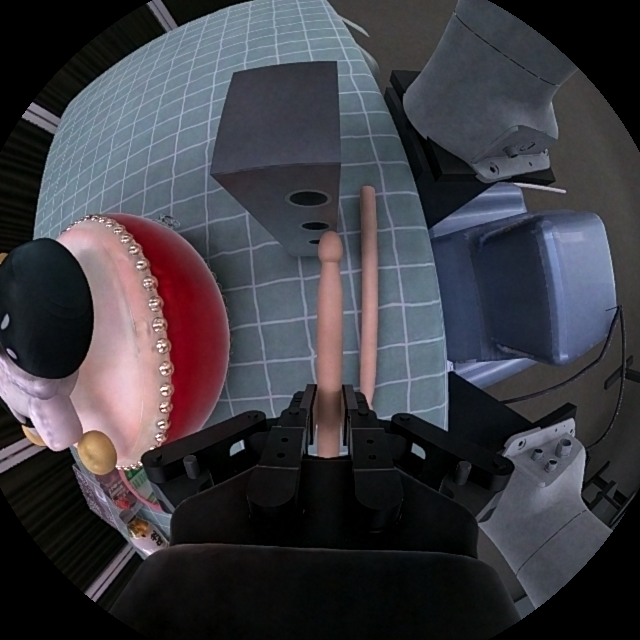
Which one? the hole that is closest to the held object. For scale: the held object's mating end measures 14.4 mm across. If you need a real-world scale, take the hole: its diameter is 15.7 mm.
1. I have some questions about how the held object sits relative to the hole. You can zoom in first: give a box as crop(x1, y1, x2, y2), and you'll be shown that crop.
crop(270, 200, 380, 310)
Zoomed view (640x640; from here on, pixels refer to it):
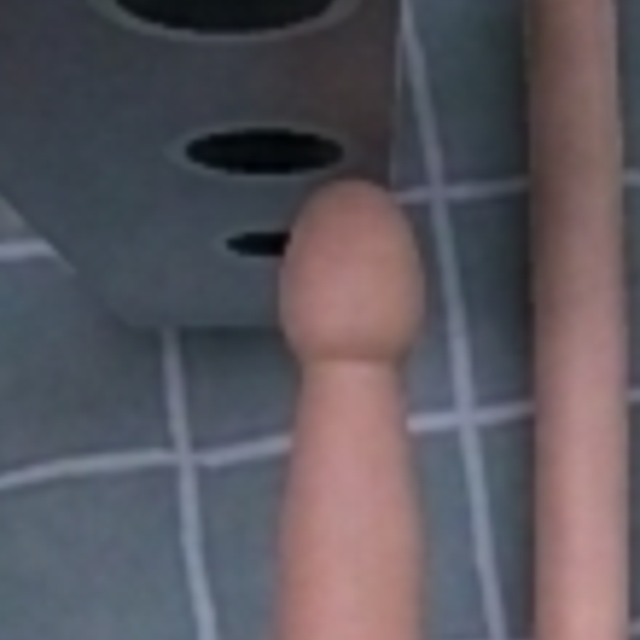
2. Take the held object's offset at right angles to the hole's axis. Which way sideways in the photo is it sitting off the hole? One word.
right
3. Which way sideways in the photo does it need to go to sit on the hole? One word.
left
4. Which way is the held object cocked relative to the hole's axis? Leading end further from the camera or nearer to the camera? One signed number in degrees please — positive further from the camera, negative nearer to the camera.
-2
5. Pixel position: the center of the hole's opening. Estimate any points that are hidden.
(264, 153)
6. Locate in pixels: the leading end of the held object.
(351, 181)
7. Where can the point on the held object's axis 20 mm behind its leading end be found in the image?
(351, 381)
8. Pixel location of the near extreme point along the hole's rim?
(262, 129)
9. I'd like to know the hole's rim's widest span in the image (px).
161
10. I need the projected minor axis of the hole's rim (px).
45
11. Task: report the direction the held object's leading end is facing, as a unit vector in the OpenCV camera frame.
[0.00, -0.99, -0.12]
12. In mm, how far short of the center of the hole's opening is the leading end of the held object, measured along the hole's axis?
2.4 mm
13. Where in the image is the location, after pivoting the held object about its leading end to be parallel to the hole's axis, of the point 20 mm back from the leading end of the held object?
(351, 380)
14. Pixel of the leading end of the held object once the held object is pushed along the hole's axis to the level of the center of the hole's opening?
(351, 158)
